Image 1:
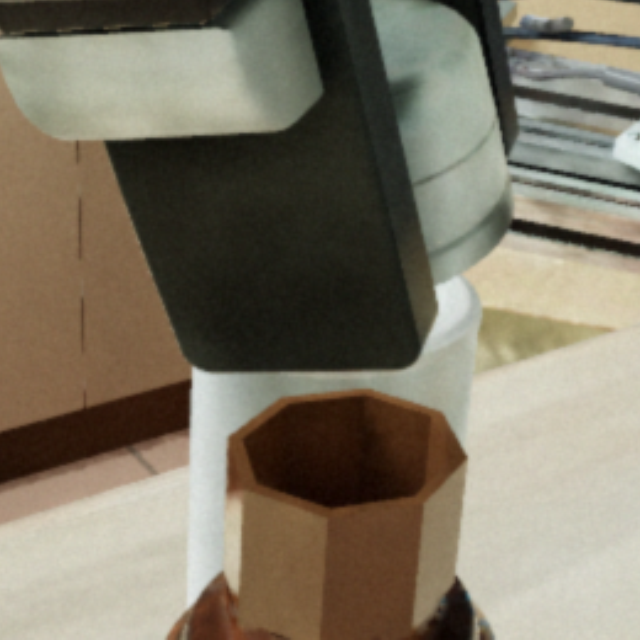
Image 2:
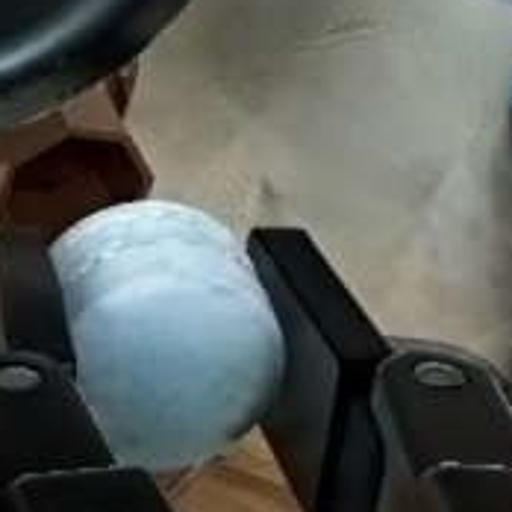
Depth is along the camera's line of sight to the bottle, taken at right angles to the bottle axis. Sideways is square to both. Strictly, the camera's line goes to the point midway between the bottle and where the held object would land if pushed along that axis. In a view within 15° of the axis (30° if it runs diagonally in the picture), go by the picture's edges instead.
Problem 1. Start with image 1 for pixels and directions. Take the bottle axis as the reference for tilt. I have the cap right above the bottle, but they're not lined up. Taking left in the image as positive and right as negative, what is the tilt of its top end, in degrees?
13°

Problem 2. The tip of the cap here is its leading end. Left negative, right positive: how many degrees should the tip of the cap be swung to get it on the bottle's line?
-13°

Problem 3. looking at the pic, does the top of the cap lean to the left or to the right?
left

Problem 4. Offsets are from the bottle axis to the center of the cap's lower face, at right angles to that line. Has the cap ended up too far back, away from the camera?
Yes

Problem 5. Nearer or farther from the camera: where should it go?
nearer

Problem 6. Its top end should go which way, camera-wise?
Away from the camera.

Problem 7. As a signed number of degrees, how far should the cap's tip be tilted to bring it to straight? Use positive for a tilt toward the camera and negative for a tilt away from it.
+6°

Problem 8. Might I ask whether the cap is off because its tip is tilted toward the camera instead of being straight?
No
